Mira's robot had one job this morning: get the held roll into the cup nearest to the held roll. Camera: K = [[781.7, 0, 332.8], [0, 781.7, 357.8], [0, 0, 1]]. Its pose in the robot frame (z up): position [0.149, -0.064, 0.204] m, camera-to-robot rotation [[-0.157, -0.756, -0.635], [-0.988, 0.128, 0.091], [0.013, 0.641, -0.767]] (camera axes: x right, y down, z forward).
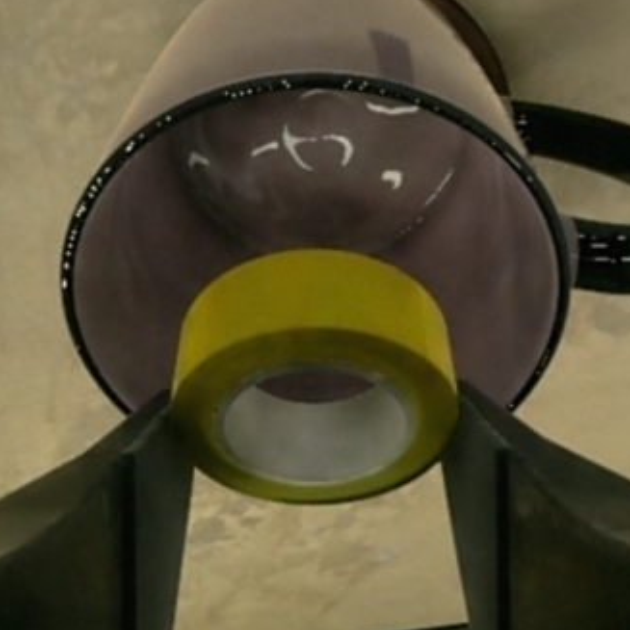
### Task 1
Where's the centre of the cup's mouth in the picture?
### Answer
(317, 319)

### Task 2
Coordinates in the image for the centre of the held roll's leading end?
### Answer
(314, 351)

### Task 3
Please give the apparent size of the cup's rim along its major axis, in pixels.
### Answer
481 px

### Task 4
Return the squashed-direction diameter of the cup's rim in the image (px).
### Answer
385 px

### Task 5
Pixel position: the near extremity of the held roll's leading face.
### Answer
(315, 248)

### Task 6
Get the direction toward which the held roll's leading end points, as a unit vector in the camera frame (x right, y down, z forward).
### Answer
[-0.02, -0.74, 0.68]

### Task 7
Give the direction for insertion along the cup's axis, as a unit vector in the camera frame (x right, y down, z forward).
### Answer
[-0.01, -0.64, 0.77]

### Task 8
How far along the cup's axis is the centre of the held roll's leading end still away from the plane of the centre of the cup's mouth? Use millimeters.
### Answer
4.7 mm

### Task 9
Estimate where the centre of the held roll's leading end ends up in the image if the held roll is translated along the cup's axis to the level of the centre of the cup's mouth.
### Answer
(315, 334)

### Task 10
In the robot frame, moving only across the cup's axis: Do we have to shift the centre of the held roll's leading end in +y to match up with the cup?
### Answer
no

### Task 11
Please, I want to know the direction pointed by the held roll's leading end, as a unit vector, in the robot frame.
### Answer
[0.13, -0.01, -0.99]

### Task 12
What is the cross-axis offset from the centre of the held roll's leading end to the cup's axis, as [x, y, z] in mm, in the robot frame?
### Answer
[3.4, -1.0, 0.0]

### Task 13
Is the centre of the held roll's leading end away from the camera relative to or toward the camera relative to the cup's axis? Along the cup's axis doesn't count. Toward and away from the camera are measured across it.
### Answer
away

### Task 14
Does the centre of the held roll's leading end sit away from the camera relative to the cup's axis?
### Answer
yes

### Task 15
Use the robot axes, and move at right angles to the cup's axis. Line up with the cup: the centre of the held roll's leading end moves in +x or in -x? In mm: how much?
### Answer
+x, 3.4 mm

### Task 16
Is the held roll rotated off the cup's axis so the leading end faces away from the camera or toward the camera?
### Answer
toward

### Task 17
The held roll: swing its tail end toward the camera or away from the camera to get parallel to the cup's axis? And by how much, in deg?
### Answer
toward, 8°
